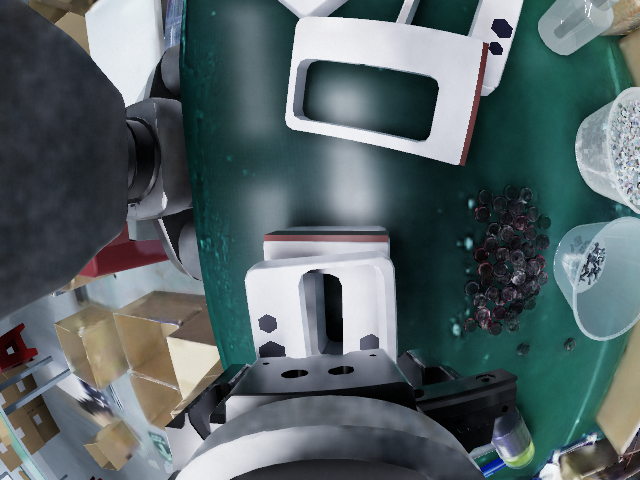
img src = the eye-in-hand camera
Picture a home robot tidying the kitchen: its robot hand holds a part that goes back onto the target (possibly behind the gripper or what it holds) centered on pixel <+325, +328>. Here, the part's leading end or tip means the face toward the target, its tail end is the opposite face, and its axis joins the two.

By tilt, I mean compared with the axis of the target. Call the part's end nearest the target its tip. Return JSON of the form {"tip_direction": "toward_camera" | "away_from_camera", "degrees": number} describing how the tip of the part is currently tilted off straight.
{"tip_direction": "away_from_camera", "degrees": 9}
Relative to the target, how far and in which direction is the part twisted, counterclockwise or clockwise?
It's twisted 4° counterclockwise.
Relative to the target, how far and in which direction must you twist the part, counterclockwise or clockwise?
Twist it 4° clockwise.
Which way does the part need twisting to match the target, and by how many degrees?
Clockwise, 4°
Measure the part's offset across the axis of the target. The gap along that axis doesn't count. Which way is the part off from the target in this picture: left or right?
right
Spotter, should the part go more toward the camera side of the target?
Yes
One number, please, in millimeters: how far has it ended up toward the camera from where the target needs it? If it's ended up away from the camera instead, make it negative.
-5 mm
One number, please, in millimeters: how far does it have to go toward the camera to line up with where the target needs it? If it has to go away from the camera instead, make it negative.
+5 mm
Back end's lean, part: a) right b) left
a
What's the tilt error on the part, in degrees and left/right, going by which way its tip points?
11° left
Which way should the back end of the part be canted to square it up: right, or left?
It should be canted left.
